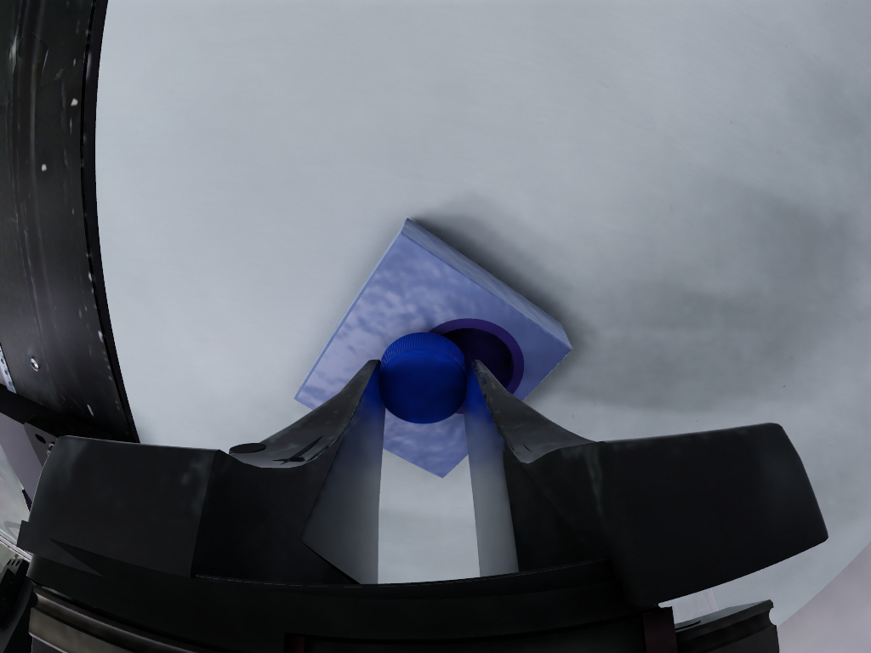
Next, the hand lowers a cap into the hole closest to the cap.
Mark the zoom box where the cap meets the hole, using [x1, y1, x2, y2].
[220, 170, 510, 460]
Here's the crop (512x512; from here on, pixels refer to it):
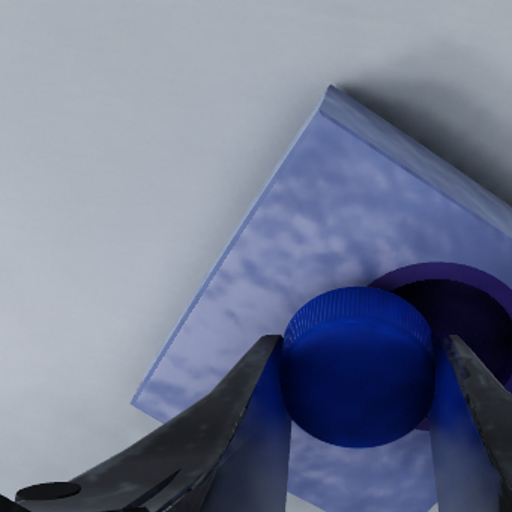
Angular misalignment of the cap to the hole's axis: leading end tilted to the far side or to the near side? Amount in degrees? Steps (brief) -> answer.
If it were straight, the cap would be seen about 33° from end-on
It's seen about 33° from end-on
Its rear end leans 33 - 33 = 0°
Answer: 0°
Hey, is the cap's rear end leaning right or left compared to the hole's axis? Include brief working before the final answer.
Leading end at [358, 354]
10 mm back along its center line: [357, 382]
If it were straight, that would be at [354, 382]
The difference has a component of 2.9 px right
At about 5.32 px/mm, that's 2.9 / 5.32 = 0.5 mm
Its rear end leans asin(0.5 / 10) = 3° that way, so its leading end points left
Answer: right
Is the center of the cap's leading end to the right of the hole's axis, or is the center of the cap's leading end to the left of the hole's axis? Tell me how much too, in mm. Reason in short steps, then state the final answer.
Leading end at [358, 354], hole at [436, 352]
Gap along the axis ≈ 2.3 mm
Pushed straight in, it lands at [359, 347]
Its miss has a component of 77.5 px left
Scale that way ≈ 4.97 px/mm
Offset = 77.5 / 4.97 = 15.6 mm
Answer: 15.6 mm left
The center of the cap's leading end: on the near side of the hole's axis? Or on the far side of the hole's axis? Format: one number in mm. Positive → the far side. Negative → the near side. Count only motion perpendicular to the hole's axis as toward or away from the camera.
-0.4
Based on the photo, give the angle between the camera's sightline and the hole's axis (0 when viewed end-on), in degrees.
33
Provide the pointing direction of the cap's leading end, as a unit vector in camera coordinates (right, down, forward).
[-0.01, -0.45, 0.89]
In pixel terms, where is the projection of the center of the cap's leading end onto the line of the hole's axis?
[436, 358]
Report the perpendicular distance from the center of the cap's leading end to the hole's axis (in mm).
15.6
